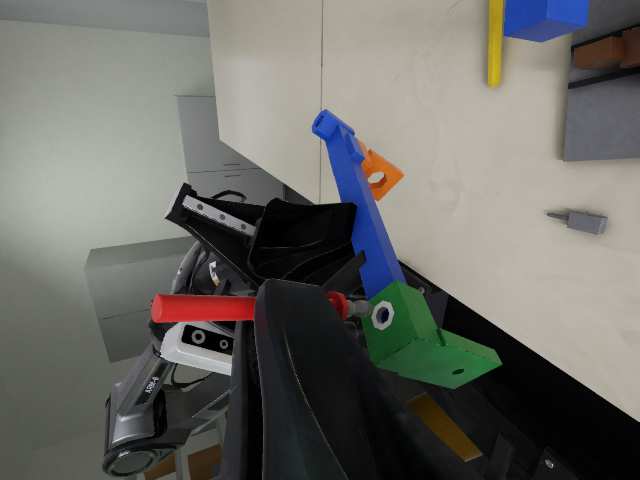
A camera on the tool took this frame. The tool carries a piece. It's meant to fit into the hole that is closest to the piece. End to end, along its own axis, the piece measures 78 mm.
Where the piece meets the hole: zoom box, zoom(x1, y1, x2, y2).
zoom(330, 250, 430, 350)
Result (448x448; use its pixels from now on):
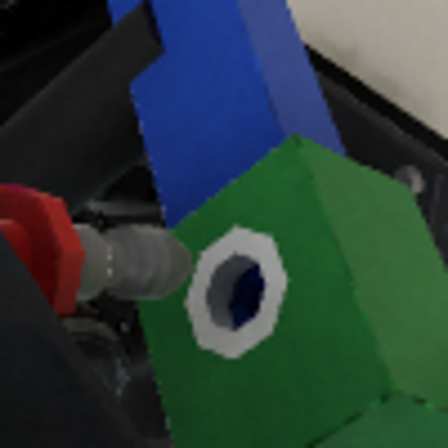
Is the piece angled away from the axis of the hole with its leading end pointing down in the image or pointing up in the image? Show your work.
Leading end at (179, 263)
10 mm back along its center line: (102, 262)
If it were straight, that would be at (94, 230)
The difference has a component of 27.1 px down in the image
At about 12.41 px/mm, that's 27.1 / 12.41 = 2.2 mm
Its back end leans asin(2.2 / 10) = 13° that way, so its leading end points up in the image
=> Up
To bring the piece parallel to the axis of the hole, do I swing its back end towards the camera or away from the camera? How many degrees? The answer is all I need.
11 degrees away
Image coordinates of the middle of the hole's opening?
(235, 292)
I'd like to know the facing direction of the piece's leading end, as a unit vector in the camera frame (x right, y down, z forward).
[0.72, 0.14, 0.68]
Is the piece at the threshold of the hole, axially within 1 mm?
No
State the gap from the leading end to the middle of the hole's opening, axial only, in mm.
7.2
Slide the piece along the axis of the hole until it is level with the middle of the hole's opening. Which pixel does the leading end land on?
(237, 284)
